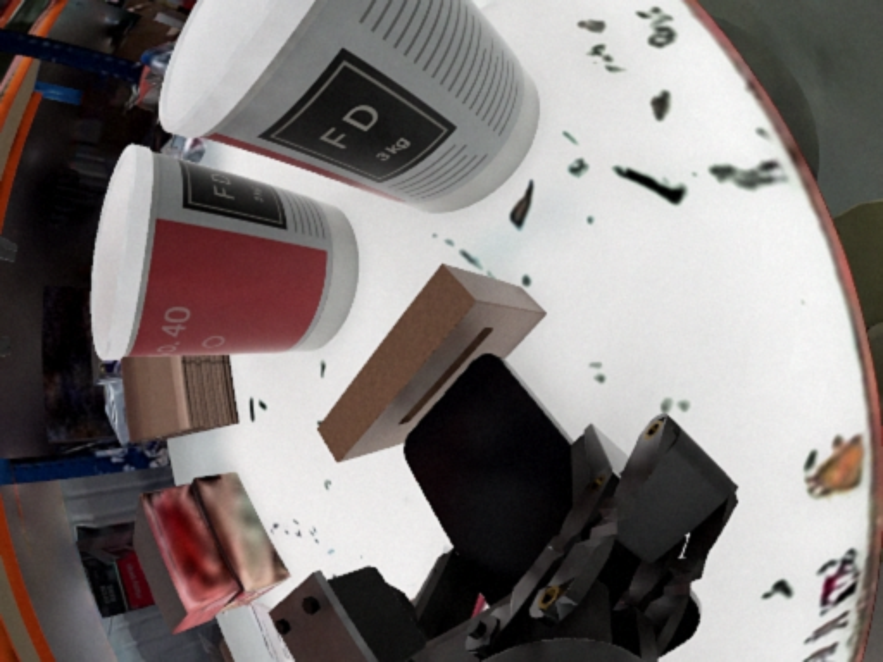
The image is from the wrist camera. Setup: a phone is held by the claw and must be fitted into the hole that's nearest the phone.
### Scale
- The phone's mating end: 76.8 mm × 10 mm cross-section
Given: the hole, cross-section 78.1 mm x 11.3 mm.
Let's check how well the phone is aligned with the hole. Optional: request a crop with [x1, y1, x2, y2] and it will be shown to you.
[290, 220, 600, 530]
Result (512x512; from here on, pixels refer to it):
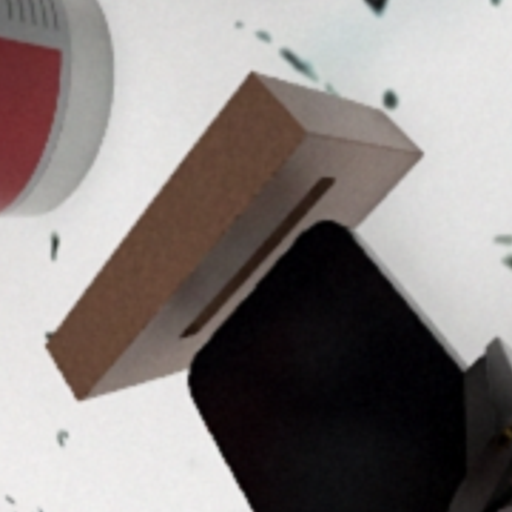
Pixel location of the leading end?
(255, 295)
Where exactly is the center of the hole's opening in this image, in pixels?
(253, 264)
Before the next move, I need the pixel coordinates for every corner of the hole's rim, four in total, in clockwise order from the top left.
(321, 176), (338, 177), (196, 334), (176, 339)
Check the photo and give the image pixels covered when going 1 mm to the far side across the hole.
1.0
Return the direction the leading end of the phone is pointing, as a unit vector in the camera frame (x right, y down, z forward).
[-0.45, -0.61, 0.65]
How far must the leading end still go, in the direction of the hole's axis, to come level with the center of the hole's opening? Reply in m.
0.0089 m
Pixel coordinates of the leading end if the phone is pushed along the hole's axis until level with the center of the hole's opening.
(239, 274)
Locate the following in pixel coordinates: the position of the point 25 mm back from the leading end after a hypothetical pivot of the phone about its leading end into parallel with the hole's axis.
(302, 357)
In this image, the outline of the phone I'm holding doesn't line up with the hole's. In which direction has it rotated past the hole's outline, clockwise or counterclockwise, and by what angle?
Clockwise, 5°.
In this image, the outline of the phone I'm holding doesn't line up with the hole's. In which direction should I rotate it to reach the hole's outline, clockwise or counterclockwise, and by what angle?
Counterclockwise, 5°.
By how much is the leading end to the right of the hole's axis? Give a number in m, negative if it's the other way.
-0.0056
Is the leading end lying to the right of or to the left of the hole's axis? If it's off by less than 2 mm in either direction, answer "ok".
left
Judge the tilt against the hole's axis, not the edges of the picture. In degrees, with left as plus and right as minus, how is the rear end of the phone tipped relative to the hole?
+4°
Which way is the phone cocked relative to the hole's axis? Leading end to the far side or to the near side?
far side
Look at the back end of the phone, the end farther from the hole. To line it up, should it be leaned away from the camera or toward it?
Away
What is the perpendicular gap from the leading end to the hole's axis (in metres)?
0.0057 m
